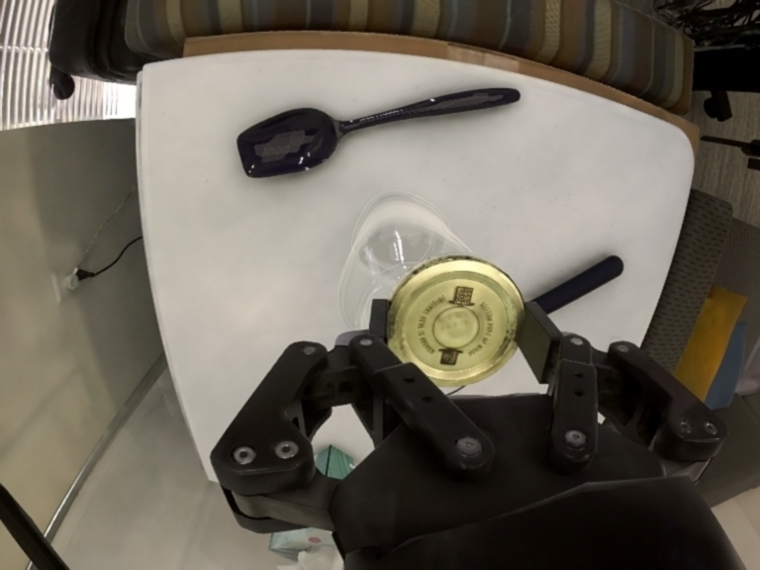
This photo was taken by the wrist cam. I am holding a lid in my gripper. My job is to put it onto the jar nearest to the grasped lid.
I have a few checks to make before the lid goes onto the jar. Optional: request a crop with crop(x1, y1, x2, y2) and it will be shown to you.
crop(260, 130, 590, 460)
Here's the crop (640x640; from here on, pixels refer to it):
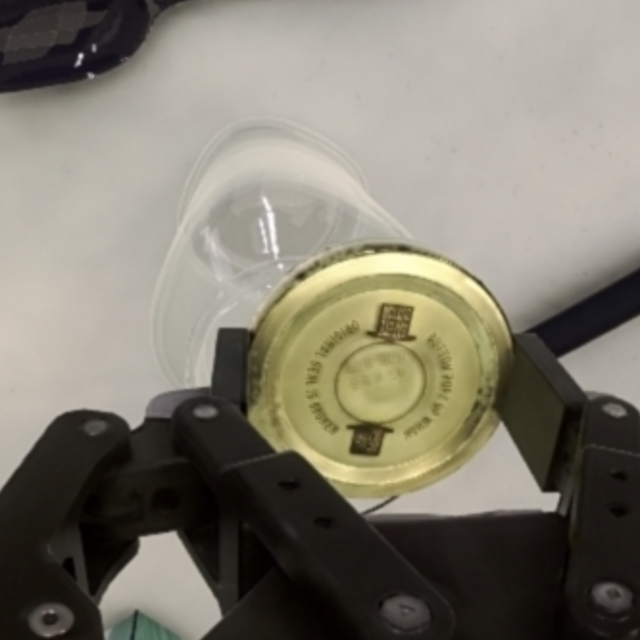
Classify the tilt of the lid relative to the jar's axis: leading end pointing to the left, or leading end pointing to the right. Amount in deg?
0.6° right
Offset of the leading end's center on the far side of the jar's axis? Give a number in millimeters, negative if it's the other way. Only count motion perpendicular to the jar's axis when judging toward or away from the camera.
-4.6
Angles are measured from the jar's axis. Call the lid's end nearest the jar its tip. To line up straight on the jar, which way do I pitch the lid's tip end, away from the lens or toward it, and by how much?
Toward the lens, 3.3°
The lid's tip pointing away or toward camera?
away
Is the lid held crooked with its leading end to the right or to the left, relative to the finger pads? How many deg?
0.3° left
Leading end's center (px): [375, 365]
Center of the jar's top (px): [301, 387]
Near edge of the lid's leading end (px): [345, 240]
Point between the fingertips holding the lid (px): [375, 356]
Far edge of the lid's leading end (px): [398, 472]
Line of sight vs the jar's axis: 31.3°
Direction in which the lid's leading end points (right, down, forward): [0.03, -0.36, 0.93]
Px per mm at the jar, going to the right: 3.9
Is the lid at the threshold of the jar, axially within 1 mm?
No
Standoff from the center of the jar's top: 6.6 mm
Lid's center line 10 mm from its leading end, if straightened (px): [383, 386]
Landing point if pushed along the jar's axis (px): [371, 353]
